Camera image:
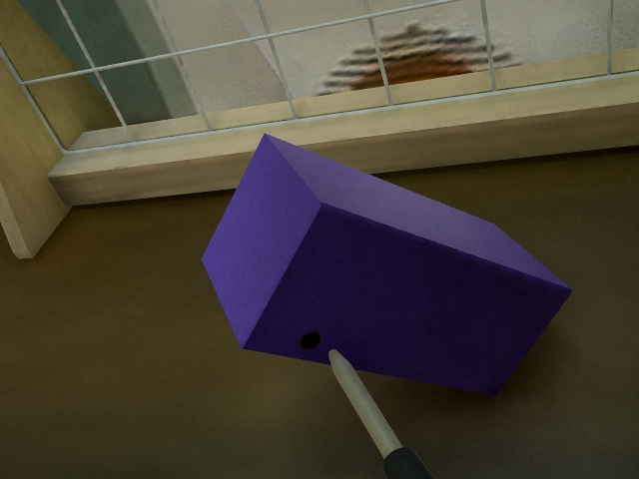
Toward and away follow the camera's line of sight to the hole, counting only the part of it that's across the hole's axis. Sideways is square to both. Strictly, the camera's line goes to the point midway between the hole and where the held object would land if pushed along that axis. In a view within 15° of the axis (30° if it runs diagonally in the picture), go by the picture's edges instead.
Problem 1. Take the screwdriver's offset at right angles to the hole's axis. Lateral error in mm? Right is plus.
3 mm
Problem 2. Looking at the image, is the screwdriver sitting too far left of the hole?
No
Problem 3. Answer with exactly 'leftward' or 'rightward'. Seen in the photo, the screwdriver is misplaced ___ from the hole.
rightward
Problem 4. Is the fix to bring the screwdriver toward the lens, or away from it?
Toward the lens, 2 mm.
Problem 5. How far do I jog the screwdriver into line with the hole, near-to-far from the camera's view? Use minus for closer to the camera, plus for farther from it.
-2 mm
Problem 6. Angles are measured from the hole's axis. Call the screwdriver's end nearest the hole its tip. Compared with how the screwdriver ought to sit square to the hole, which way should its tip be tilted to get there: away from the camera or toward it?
Away from the camera
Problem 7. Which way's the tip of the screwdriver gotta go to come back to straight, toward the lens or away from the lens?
Away
